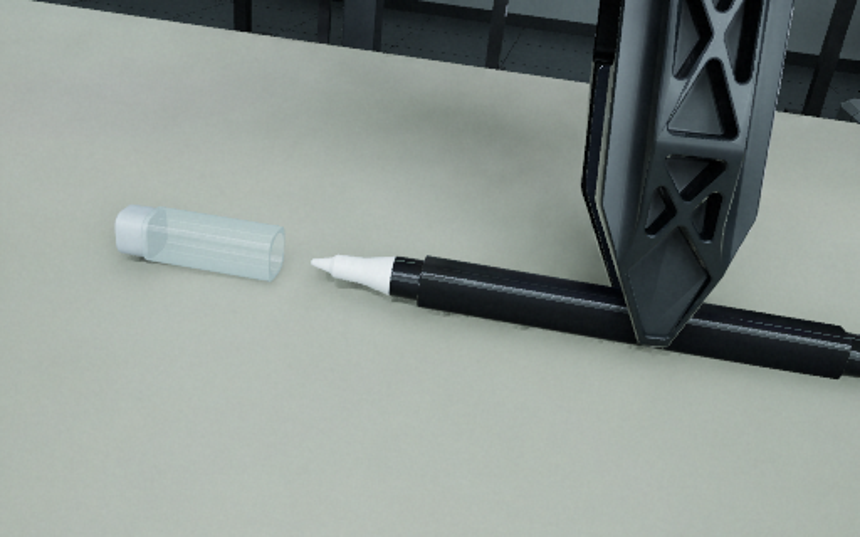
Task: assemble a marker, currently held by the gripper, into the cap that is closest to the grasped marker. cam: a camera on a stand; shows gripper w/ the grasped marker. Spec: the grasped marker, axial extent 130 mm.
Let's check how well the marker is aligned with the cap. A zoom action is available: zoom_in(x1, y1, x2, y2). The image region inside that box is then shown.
zoom_in(210, 140, 460, 390)
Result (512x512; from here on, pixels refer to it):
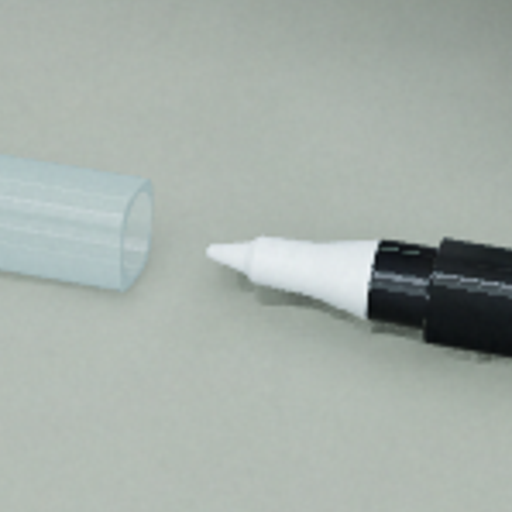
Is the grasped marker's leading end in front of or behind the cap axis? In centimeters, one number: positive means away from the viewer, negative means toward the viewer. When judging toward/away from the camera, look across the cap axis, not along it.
-0.01
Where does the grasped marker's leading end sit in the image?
[205, 250]
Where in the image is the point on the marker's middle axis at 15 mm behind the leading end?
[350, 275]
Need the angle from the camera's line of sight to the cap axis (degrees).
74
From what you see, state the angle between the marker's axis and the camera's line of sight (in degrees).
78
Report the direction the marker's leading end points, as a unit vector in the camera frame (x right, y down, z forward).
[-0.98, -0.17, 0.07]
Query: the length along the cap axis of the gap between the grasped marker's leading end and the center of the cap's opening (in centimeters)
0.72
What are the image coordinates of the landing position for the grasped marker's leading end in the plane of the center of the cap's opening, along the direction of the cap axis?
[136, 238]
